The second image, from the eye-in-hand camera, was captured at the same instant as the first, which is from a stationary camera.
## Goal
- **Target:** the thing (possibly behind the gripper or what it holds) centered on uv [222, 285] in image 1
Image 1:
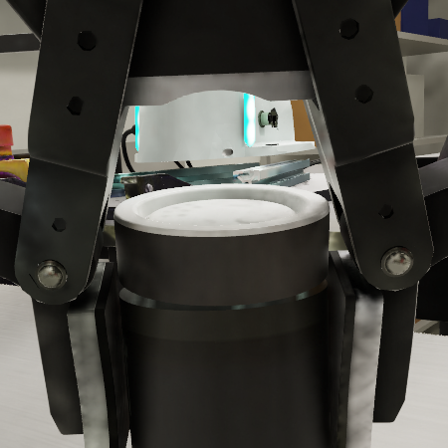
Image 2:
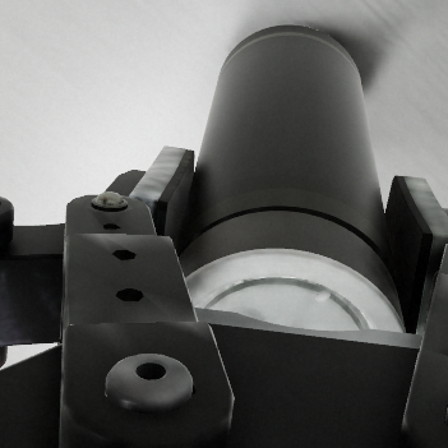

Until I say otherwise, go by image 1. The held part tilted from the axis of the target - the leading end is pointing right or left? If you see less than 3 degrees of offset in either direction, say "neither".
neither
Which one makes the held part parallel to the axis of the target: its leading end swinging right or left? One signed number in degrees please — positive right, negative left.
1
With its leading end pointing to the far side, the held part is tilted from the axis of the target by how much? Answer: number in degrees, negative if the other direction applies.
7
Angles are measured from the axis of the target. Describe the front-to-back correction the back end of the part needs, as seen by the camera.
Leaning away from the camera
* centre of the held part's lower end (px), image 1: [222, 270]
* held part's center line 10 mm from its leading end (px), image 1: [221, 219]
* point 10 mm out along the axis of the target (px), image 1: [220, 234]
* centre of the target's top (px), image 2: [281, 303]
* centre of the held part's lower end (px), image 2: [279, 318]
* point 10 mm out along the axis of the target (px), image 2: [280, 345]
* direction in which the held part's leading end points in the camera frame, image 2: [0.04, -0.36, 0.93]
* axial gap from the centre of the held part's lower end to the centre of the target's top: 3.0 mm
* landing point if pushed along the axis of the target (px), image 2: [280, 306]
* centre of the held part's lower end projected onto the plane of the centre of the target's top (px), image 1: [223, 285]
